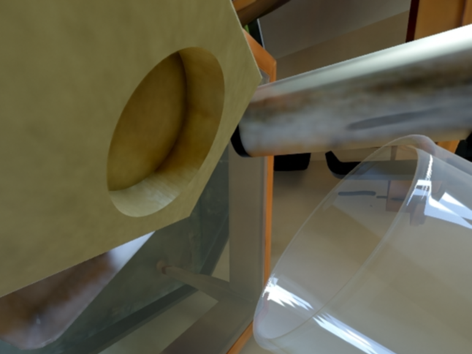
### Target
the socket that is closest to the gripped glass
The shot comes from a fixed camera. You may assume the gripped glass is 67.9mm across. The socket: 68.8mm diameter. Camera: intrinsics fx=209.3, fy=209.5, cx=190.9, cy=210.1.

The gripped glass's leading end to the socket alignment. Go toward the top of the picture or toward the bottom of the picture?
Up

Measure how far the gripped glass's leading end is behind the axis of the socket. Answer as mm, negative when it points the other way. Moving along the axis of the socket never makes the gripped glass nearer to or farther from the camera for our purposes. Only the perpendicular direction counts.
-7

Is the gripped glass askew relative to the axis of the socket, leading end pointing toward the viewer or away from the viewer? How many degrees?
1 deg toward

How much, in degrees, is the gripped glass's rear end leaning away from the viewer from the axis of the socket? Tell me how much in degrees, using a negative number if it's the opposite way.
1

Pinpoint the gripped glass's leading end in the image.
(313,240)

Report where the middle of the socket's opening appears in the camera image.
(176,148)

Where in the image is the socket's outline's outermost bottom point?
(138,216)

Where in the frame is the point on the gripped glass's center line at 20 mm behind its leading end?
(382,282)

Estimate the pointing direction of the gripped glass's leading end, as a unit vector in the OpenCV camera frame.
[-0.79, -0.54, 0.28]

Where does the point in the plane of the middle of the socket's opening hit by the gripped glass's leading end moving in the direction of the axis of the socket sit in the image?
(166,149)

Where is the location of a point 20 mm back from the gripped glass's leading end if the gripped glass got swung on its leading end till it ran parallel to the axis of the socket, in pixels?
(382,283)
